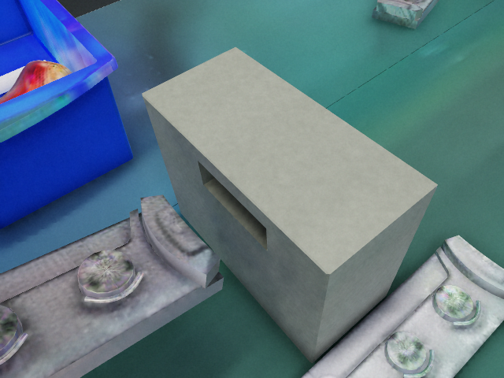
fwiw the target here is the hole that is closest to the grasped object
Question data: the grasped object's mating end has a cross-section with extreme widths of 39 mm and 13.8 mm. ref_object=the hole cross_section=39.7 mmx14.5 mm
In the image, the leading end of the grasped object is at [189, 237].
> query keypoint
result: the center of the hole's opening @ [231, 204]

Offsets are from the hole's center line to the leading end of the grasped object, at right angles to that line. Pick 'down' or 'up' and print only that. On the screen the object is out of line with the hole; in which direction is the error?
down
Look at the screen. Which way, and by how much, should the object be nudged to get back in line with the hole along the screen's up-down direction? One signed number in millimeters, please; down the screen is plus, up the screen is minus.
-1.6 mm
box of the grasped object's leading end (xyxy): [159, 195, 223, 287]
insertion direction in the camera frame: [0.78, -0.52, 0.36]
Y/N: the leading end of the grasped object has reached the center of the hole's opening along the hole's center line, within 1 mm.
no
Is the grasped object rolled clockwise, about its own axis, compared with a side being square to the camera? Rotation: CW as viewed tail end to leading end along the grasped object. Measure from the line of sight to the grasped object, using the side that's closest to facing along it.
no
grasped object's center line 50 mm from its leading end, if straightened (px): [49, 331]
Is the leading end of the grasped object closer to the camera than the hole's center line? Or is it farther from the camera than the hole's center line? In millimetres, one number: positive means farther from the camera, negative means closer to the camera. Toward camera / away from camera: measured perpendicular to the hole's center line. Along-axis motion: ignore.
-0.7
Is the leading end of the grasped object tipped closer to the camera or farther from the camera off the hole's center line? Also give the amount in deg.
farther, 12.6 degrees
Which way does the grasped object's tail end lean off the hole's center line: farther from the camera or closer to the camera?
closer
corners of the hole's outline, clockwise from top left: [197, 160], [266, 228], [267, 251], [203, 184]
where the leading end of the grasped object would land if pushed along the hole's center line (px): [234, 207]
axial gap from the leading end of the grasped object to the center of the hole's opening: 19.3 mm
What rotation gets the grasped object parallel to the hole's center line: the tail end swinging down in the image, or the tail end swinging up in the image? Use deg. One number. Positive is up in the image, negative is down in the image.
-6.4
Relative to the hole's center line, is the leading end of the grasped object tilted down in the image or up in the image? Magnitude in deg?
down, 6.4 degrees
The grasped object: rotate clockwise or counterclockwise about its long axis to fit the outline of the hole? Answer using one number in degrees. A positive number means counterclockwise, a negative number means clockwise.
-0.1
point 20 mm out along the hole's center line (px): [184, 235]
